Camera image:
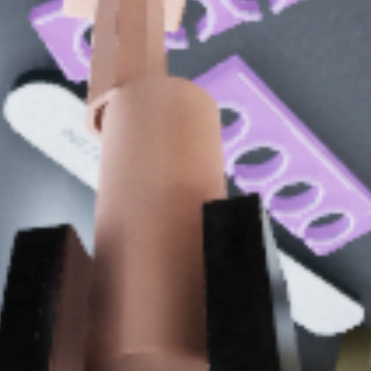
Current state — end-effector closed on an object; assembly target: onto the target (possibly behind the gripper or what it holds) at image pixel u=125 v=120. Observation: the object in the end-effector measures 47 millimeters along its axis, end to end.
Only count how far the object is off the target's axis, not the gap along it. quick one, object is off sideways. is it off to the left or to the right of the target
to the right

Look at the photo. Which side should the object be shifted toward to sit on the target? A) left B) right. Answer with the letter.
A

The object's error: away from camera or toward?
Toward the camera.
